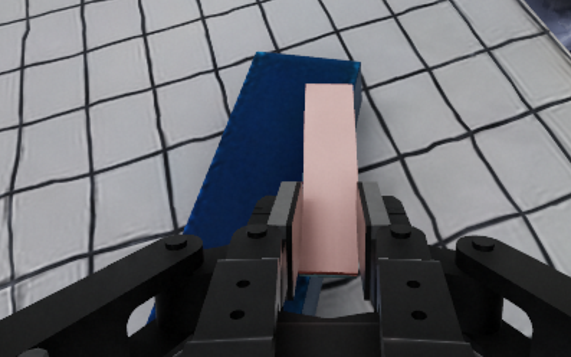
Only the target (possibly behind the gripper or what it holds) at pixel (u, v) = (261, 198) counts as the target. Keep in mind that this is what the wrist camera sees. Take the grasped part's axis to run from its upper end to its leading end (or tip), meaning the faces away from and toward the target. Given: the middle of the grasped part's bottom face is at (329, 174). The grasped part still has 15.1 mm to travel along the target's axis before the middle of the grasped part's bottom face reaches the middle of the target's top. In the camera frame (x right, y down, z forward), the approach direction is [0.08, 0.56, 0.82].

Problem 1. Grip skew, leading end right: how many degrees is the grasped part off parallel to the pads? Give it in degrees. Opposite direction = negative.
1
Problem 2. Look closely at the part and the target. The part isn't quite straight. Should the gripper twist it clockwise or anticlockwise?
clockwise
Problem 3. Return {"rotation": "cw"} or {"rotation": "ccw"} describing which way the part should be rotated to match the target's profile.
{"rotation": "cw"}
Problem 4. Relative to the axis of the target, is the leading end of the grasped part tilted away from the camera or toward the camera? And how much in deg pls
Away, 8 degrees
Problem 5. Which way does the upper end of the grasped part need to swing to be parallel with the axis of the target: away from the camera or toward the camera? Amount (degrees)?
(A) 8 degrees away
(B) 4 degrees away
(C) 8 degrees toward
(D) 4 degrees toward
A
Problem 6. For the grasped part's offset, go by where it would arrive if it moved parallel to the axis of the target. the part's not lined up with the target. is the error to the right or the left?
to the right
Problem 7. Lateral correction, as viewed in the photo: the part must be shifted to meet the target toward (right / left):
Left
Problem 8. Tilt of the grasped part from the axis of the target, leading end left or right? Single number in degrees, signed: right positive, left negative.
-1
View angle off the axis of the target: 28 degrees
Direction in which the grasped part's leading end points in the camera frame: [0.02, 0.45, 0.89]
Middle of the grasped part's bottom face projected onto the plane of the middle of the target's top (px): (332, 193)
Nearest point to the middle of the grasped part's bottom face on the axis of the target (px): (253, 181)
